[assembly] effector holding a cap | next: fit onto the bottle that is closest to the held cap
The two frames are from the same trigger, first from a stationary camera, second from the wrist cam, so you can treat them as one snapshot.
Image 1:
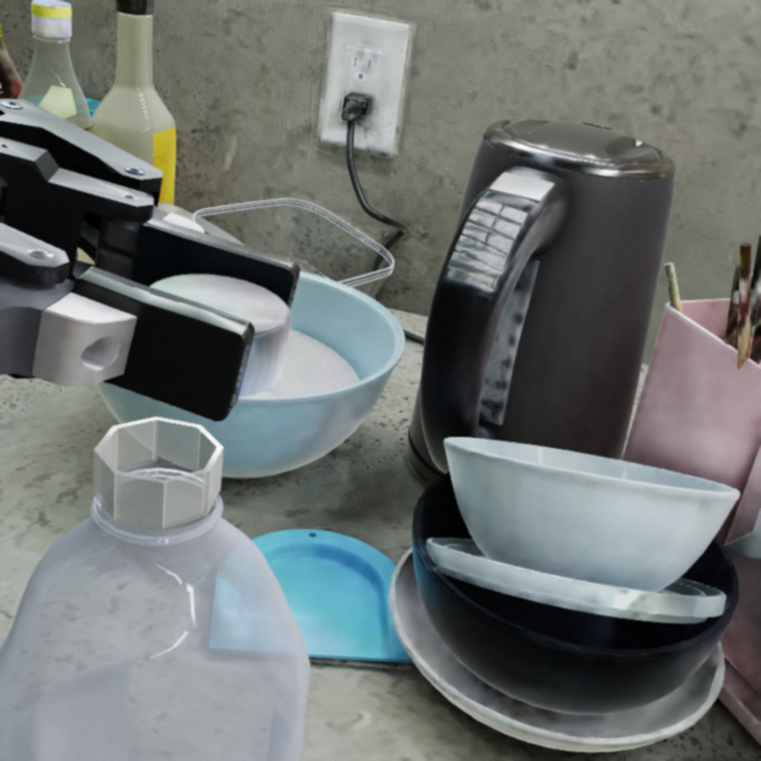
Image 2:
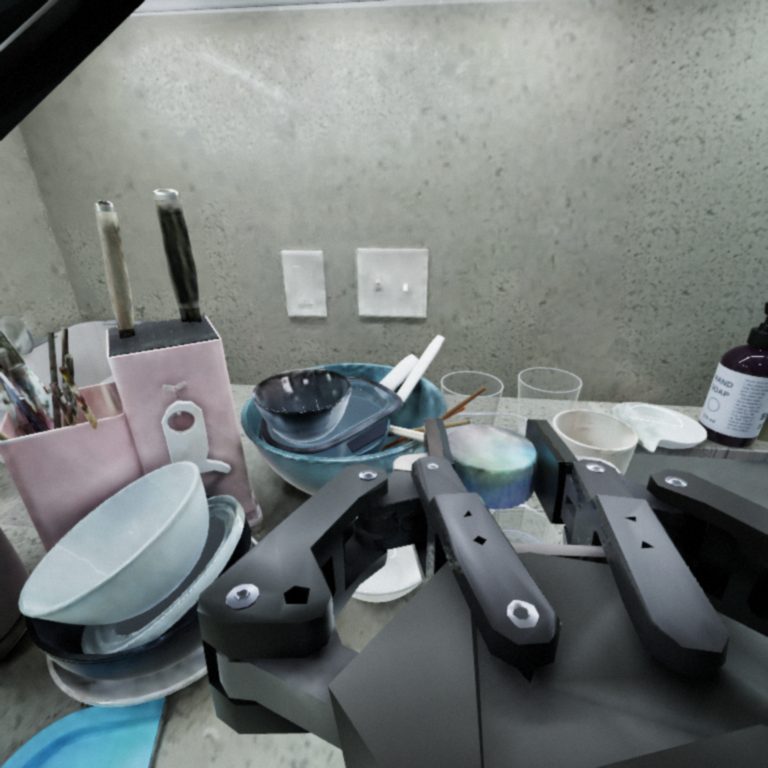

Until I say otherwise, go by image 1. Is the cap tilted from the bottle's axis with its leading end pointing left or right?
Left

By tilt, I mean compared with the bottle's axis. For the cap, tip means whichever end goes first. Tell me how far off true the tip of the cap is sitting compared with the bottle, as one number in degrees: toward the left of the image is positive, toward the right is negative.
2.9°

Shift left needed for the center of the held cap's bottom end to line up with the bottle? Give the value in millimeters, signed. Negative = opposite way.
+10.1

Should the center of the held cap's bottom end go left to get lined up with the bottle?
Yes

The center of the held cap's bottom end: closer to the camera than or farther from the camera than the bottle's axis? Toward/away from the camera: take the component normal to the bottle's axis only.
Farther

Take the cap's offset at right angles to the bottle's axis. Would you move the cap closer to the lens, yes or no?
Yes
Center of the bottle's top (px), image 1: (160, 448)
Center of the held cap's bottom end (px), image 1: (209, 362)
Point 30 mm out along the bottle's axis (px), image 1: (164, 327)
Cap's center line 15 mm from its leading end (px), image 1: (216, 303)
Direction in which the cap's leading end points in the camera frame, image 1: [-0.18, 0.87, 0.46]
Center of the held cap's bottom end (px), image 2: (486, 480)
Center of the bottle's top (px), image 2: (520, 528)
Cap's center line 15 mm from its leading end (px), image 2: (490, 445)
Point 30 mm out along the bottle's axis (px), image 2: (531, 463)
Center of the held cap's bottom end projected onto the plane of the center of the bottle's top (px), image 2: (482, 515)
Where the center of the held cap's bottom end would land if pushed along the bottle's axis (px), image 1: (205, 426)
